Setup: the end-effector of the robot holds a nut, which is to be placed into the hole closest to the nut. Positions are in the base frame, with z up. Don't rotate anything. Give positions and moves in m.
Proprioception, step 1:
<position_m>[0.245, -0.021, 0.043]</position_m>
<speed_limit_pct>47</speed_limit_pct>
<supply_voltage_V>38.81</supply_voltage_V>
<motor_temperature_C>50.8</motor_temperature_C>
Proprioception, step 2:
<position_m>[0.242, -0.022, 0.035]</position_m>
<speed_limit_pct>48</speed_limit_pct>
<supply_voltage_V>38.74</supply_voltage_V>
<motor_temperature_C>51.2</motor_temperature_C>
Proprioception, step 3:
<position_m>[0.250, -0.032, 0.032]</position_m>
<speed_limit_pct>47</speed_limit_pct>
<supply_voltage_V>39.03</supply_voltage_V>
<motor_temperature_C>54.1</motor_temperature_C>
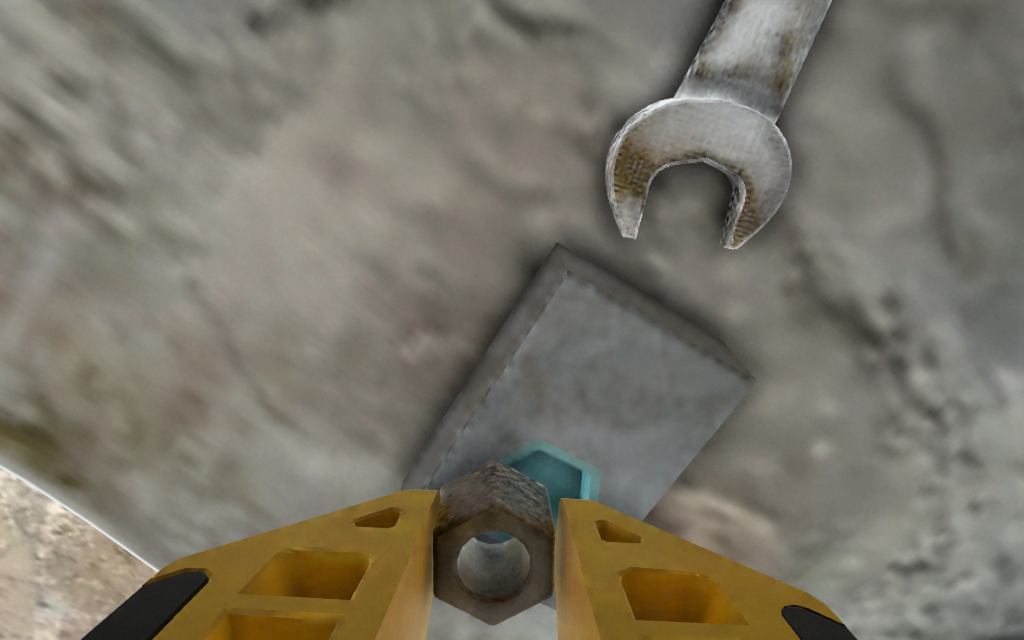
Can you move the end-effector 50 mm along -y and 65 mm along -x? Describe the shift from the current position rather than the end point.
[-0.065, -0.050, 0.000]
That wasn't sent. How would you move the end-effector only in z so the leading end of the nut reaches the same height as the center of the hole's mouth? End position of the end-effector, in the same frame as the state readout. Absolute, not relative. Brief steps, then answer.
Now at [0.250, -0.032, 0.032]
Move by [0.000, 0.000, -0.007]
x: 0.250 + 0.000 = 0.250
y: -0.032 + 0.000 = -0.032
z: 0.032 - 0.007 = 0.025
Final answer: [0.250, -0.032, 0.025]
